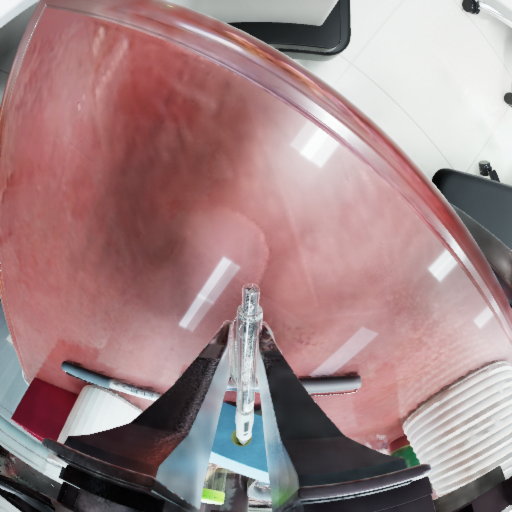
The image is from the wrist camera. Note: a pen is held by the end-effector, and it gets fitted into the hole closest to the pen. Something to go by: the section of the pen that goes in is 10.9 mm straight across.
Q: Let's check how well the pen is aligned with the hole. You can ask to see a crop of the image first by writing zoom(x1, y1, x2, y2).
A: zoom(190, 390, 290, 490)
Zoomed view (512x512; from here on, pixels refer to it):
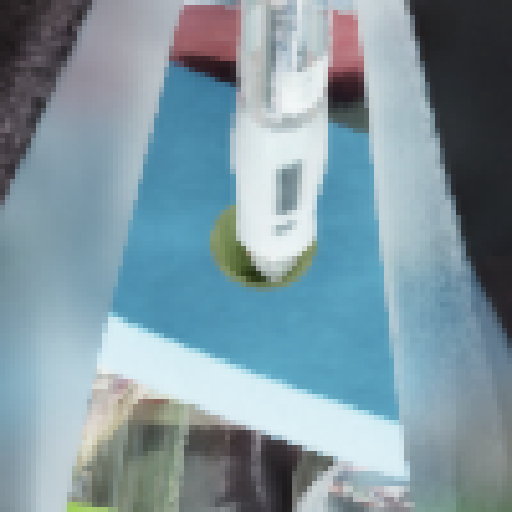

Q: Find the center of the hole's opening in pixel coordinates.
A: [263, 242]

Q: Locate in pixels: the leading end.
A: [273, 271]

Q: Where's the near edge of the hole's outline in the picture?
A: [260, 282]

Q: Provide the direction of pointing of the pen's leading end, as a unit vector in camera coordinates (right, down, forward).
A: [-0.05, 0.90, 0.44]

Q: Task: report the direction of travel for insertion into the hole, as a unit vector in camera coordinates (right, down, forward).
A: [-0.07, 0.86, 0.51]

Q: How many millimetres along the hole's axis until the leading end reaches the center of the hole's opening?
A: Hard to tell from this far: probably 0 to 11 mm. A closer look would help.

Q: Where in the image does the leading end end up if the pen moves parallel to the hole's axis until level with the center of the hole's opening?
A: [272, 283]

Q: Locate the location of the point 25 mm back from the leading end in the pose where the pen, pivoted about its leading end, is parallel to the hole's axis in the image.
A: [278, 218]

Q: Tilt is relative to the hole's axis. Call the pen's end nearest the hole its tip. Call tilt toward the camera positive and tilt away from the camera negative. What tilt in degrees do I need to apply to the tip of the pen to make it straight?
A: -4°

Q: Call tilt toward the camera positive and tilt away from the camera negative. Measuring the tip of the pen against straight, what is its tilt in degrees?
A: +4°

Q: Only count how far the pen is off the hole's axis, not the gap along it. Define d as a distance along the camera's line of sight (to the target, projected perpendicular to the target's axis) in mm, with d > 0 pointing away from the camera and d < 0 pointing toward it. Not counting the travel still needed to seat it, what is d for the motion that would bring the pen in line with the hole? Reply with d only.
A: 7.0

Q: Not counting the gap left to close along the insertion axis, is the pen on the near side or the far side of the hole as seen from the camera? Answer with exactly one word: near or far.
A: near

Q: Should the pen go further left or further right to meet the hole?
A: left

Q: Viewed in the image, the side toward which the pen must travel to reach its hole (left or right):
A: Left
